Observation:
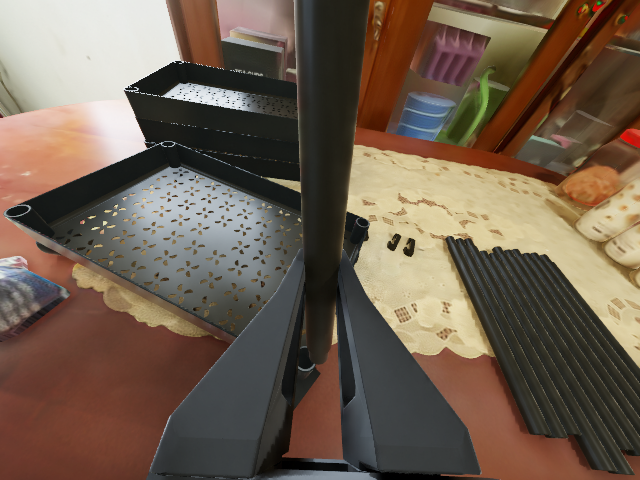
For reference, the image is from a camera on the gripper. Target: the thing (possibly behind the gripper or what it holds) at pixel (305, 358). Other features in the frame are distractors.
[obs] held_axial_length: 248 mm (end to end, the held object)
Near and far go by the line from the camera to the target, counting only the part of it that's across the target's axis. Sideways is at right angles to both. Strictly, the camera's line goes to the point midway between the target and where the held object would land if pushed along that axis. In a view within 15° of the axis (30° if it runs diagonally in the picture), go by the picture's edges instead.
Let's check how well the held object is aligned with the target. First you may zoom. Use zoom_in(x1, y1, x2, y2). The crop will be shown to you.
zoom_in(260, 310, 360, 410)
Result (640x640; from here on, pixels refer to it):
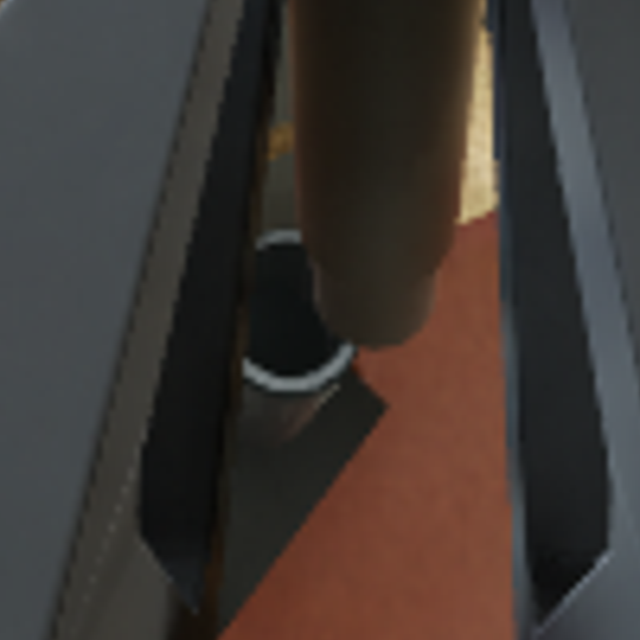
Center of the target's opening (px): (291, 307)
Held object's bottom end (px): (375, 286)
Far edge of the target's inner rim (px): (320, 251)
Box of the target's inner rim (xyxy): [231, 244, 350, 374]
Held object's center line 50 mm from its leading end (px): (384, 26)
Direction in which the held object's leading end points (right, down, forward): [-0.02, 0.78, 0.63]
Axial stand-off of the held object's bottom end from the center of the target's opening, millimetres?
Unclear at this size: about 7 to 27 mm. A closer look would settle it.
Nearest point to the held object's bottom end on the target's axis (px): (305, 273)
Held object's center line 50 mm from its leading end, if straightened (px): (471, 119)
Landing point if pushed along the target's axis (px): (356, 319)
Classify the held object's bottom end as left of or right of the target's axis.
Right
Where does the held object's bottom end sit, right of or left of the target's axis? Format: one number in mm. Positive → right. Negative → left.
7.3
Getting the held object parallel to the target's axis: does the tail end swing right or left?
Right
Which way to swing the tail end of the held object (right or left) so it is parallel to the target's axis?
Right
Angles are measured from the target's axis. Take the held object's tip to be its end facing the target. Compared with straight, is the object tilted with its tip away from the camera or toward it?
It's tilted with its tip toward the camera.
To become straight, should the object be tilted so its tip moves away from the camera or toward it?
It should be tilted so its tip moves away from the camera.
